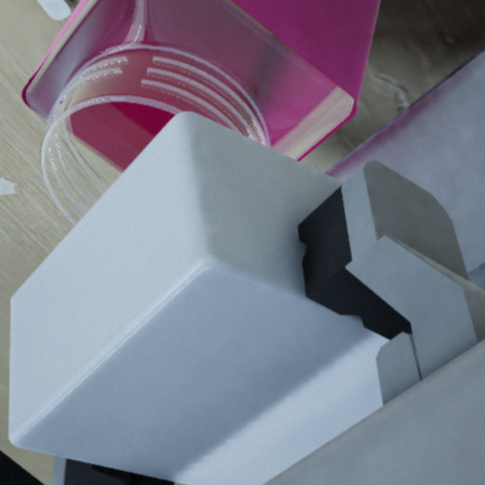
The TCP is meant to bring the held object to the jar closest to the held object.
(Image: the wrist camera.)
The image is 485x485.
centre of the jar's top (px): (142, 188)
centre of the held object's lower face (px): (215, 262)
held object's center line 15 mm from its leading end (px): (227, 330)
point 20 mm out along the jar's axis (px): (111, 259)
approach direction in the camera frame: [0.26, -0.68, 0.68]
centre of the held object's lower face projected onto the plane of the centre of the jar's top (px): (233, 206)
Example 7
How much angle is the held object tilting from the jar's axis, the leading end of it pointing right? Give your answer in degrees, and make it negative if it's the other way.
-22
